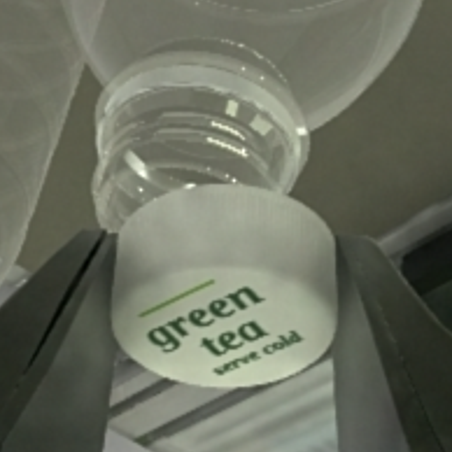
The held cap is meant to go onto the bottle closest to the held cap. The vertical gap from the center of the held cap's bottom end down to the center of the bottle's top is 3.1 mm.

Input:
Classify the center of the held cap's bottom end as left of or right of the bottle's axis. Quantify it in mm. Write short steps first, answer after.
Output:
Leading end at (226, 255), bottle at (183, 222)
Gap along the axis ≈ 3.1 mm
Pushed straight on, it lands at (229, 237)
Its miss has a component of 48.5 px right
Scale that way ≈ 7.18 px/mm
Offset = 48.5 / 7.18 = 6.8 mm
Answer: right, 6.8 mm

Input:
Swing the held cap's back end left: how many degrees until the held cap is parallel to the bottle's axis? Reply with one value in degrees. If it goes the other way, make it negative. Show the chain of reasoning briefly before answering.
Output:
Leading end at (226, 255)
10 mm back along its center line: (224, 316)
If it were straight, that would be at (215, 315)
The difference has a component of 8.6 px right
At about 7.59 px/mm, that's 8.6 / 7.59 = 1.1 mm
Its back end leans asin(1.1 / 10) = 6° that way, so its leading end points left
Answer: 6
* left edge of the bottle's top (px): (94, 204)
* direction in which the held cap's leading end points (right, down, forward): [0.00, -0.72, 0.70]
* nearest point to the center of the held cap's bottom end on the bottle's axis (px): (179, 239)
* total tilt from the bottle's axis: 7 deg
